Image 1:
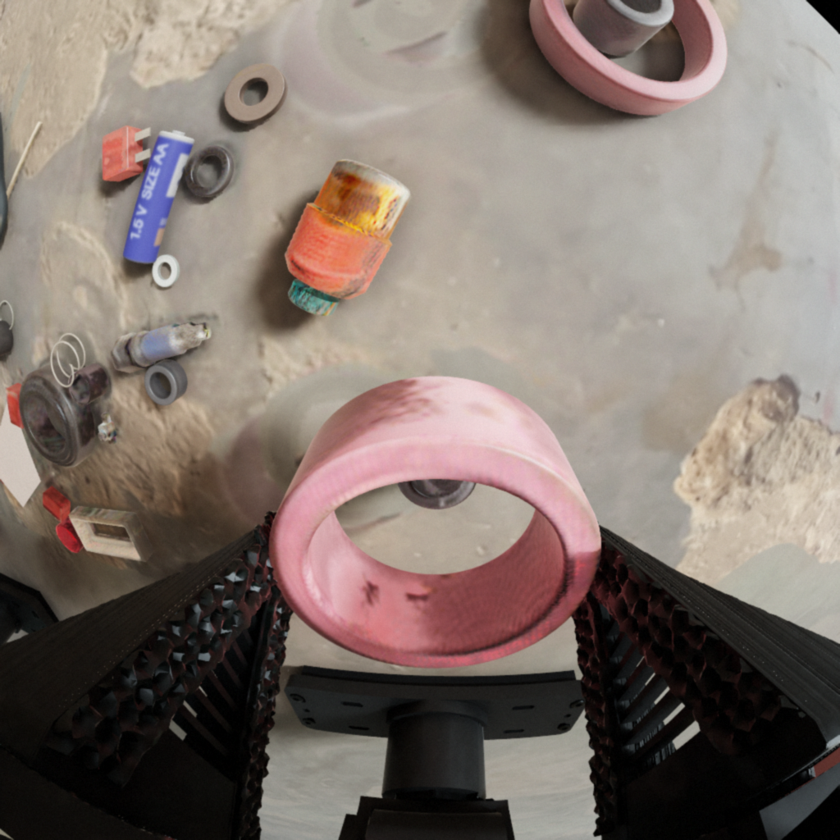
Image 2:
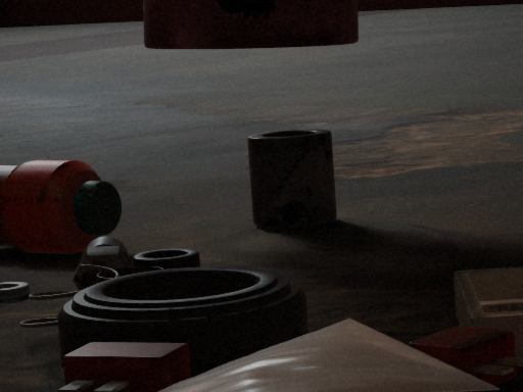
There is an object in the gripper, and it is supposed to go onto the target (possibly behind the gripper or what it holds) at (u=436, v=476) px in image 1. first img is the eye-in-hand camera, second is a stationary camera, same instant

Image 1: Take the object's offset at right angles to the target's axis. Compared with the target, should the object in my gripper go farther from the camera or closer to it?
It should go farther from the camera.
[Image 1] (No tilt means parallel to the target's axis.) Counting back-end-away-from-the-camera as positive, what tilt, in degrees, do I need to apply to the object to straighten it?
-2.5 degrees
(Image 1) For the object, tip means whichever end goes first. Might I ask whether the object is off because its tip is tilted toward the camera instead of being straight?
Yes
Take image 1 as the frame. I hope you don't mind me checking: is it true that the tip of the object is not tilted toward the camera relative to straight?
No
